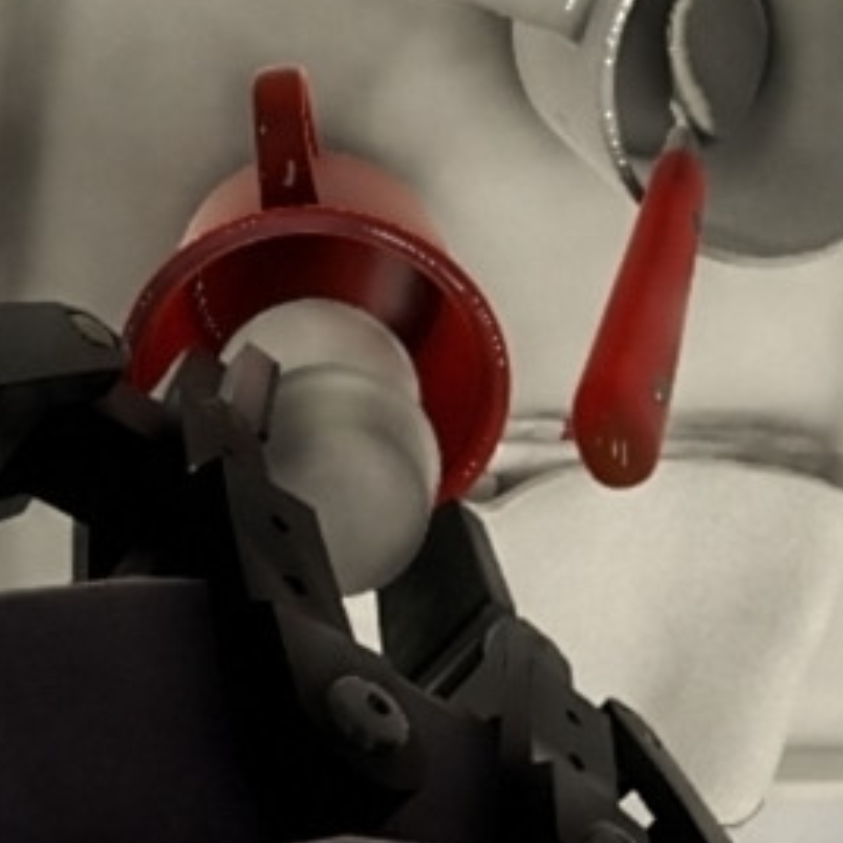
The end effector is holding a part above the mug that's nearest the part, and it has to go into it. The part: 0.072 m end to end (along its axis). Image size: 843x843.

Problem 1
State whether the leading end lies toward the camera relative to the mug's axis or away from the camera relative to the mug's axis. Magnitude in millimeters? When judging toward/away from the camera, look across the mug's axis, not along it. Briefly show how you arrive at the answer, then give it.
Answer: Leading end at [314, 403], mug at [312, 403]
Gap along the axis ≈ 10.3 mm
Pushed straight in, it lands at [314, 382]
Its miss has a component of 21.2 px toward the camera
Scale that way ≈ 3.92 px/mm
Offset = 21.2 / 3.92 = 5.4 mm
Answer: toward, 5.4 mm

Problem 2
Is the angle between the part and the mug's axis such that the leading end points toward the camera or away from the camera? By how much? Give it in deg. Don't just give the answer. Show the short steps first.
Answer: Leading end at [314, 403]
50 mm back along its center line: [328, 475]
If it were straight, that would be at [311, 536]
The difference has a component of 56.3 px toward the camera
At about 4.87 px/mm, that's 56.3 / 4.87 = 11.6 mm
Its rear end leans asin(11.6 / 50) = 13° that way, so its leading end points away from the camera
Answer: away, 13°

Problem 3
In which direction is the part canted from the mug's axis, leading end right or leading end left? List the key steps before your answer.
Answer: Leading end at [314, 403]
50 mm back along its center line: [328, 475]
If it were straight, that would be at [311, 536]
The difference has a component of 15.1 px right
At about 5.86 px/mm, that's 15.1 / 5.86 = 2.6 mm
Its rear end leans asin(2.6 / 50) = 3° that way, so its leading end points left
Answer: left

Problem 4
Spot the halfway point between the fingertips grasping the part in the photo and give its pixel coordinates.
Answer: [331, 467]

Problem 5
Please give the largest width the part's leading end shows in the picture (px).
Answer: 209 px

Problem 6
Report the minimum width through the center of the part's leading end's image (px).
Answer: 201 px
